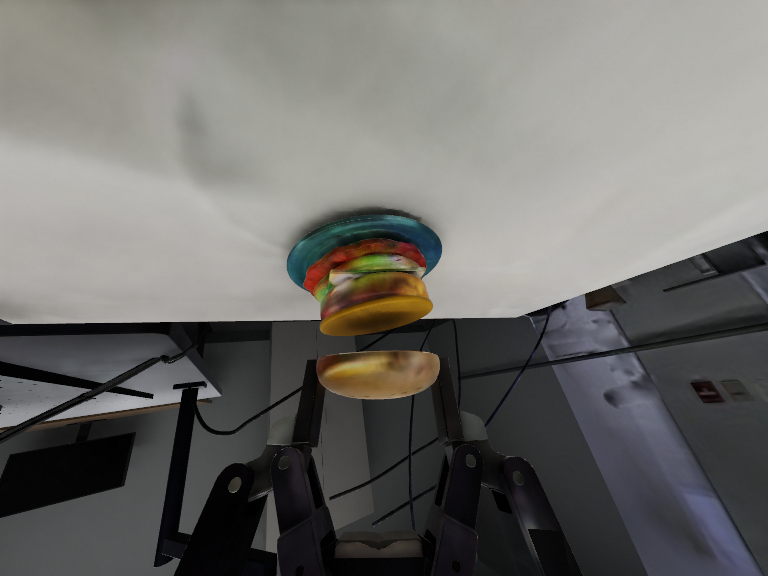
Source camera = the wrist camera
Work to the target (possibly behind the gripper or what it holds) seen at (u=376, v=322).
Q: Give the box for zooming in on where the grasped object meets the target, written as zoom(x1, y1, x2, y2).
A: zoom(290, 240, 510, 460)
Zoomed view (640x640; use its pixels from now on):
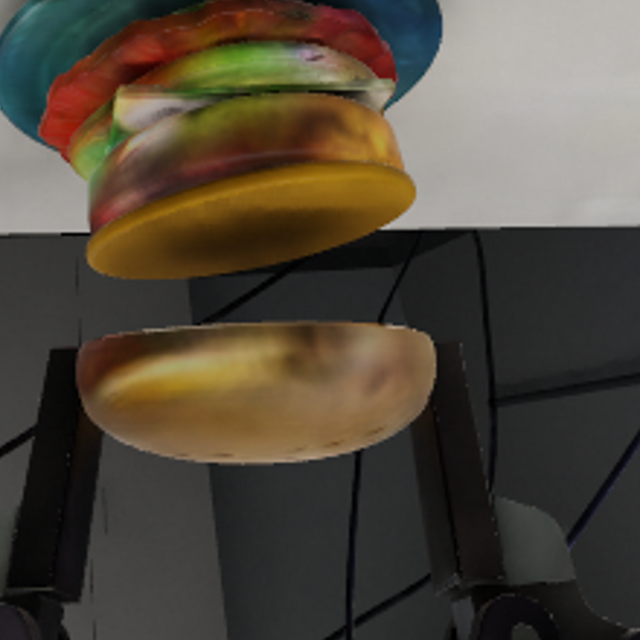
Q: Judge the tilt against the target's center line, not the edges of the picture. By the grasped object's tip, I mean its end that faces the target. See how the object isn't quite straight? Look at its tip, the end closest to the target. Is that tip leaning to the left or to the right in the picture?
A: Right
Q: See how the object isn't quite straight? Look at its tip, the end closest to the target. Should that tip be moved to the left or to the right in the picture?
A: Left
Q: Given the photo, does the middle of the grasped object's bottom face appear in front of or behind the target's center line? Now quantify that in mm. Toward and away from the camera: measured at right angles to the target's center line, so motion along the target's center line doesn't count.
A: Hard to tell from this view: probably between 4.0 mm in front and 6.0 mm behind. A closer look or another angle would help.
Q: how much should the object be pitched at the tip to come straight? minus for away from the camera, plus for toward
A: -2°
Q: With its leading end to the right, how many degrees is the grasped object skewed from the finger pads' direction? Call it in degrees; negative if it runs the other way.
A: 0
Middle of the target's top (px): x=250, y=239
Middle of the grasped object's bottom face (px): x=258, y=340
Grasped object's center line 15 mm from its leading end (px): x=259, y=422
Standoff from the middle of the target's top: 20.6 mm
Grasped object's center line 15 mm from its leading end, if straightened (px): x=270, y=421
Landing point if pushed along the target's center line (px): x=243, y=239
